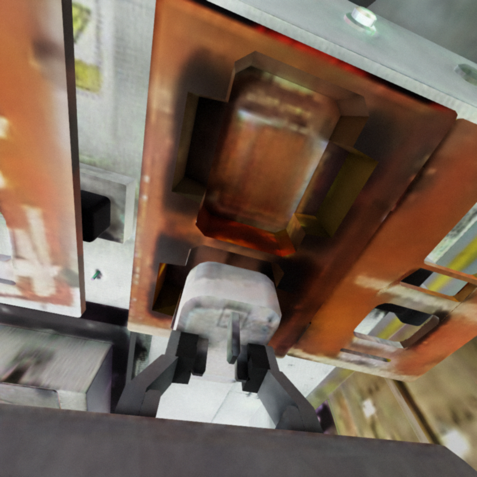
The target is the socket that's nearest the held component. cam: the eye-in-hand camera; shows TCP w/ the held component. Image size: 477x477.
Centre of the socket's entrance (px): (222, 302)
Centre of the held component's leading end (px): (221, 307)
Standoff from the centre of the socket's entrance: 1 mm
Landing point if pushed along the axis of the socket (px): (221, 306)
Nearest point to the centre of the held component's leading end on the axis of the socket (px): (222, 304)
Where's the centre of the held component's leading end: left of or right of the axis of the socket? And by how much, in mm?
0 mm
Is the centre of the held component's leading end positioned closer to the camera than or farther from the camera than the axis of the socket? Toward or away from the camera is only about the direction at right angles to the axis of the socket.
Farther
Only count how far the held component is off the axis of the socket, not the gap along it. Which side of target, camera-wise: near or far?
Far.
